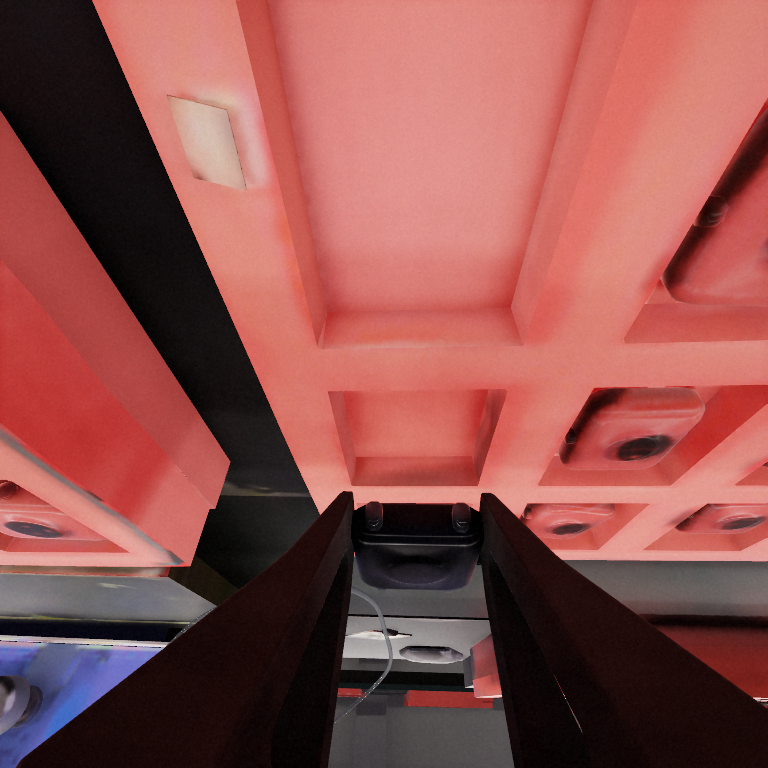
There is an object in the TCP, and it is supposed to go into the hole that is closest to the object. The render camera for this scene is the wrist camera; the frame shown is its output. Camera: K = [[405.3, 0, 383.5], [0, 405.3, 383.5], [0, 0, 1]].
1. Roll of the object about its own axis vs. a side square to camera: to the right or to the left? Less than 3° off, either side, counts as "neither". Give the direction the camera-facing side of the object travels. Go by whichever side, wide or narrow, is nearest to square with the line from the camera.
neither

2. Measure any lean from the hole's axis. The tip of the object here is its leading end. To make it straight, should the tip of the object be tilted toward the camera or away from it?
The tip should be tilted 6° toward the camera.

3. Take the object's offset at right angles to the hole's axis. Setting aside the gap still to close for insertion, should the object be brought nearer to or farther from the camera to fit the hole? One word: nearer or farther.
nearer

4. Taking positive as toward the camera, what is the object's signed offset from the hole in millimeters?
-3.8 mm

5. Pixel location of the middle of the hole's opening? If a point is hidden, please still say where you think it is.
[414, 446]

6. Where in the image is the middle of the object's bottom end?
[415, 536]

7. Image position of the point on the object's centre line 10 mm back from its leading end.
[416, 572]

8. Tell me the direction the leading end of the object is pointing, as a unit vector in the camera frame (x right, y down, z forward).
[0.04, -0.72, 0.70]

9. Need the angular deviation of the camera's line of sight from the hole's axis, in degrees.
60°

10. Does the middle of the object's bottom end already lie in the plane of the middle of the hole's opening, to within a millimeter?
No

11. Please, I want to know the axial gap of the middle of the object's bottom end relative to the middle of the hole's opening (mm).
27.5 mm

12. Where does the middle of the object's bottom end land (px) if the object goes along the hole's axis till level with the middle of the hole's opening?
[413, 452]

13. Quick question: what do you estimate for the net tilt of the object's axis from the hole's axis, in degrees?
6°
